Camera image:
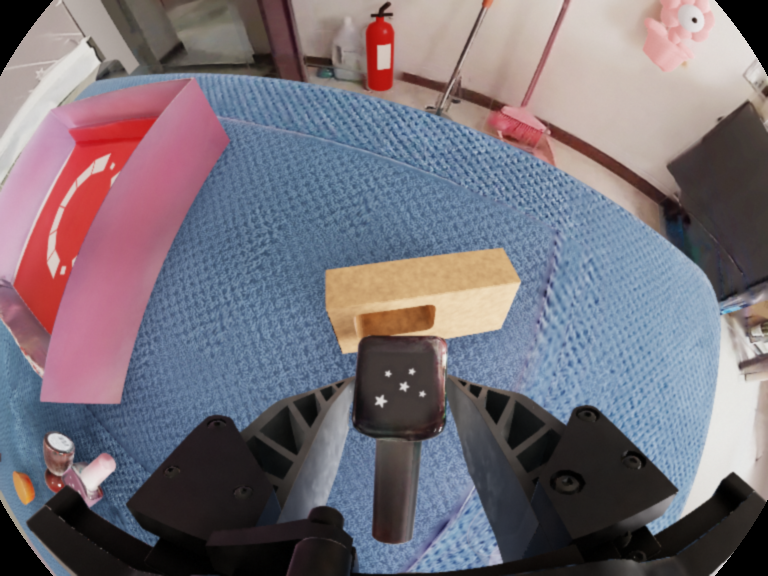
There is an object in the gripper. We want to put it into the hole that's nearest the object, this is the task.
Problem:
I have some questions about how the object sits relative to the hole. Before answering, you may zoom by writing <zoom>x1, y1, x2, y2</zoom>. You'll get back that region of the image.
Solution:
<zoom>280, 146, 710, 576</zoom>
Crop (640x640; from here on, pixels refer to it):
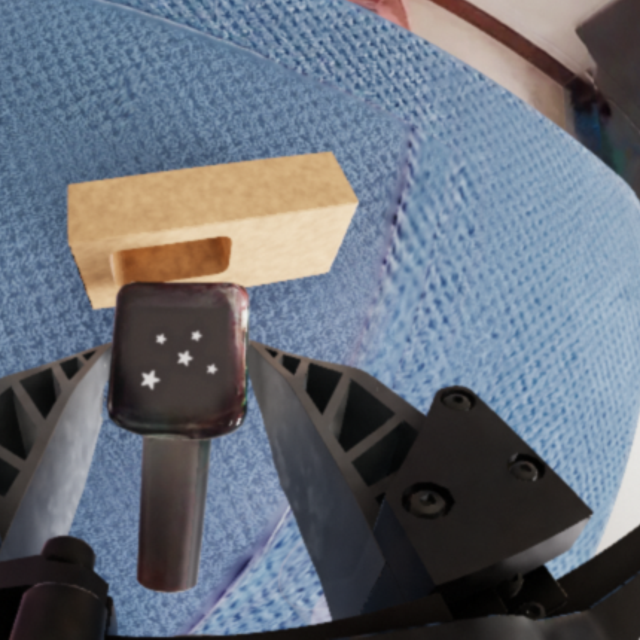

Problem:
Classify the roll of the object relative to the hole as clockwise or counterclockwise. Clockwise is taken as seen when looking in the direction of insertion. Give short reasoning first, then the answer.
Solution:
Across its leading end, its midline runs from (125, 290) to (246, 291)
Matched to the hole, that would run from (124, 288) to (245, 293)
So it's rolled about 8° counterclockwise
Answer: counterclockwise

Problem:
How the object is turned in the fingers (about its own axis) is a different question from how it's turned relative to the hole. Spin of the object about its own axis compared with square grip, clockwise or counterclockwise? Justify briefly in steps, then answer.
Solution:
Across its leading end, its midline runs from (125, 290) to (246, 291)
Square in the fingers, that would run from (124, 288) to (245, 293)
So it's rolled about 8° counterclockwise
Answer: counterclockwise

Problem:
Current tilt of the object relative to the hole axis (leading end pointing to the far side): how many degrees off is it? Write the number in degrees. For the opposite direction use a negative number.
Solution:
-14

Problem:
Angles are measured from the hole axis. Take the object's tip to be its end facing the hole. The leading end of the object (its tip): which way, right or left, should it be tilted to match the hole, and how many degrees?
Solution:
Left, 13°

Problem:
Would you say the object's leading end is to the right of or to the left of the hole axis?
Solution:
right

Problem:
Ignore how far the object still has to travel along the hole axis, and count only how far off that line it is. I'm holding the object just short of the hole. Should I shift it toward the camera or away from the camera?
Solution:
I should shift it away from the camera.

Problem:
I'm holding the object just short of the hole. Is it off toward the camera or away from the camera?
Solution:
It's off toward the camera.

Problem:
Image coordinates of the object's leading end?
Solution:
(185, 291)

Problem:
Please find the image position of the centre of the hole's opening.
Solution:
(171, 263)

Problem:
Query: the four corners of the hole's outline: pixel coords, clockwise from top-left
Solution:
(107, 252), (233, 234), (228, 272), (116, 288)

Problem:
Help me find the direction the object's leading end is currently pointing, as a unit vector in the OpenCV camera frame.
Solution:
[0.06, -0.90, 0.43]

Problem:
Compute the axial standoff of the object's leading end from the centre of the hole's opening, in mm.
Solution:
12.4 mm

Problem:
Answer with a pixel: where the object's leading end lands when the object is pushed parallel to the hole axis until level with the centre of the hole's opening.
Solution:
(177, 253)

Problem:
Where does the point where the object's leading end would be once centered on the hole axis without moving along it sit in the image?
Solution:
(178, 300)

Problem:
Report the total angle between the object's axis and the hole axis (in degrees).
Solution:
18°
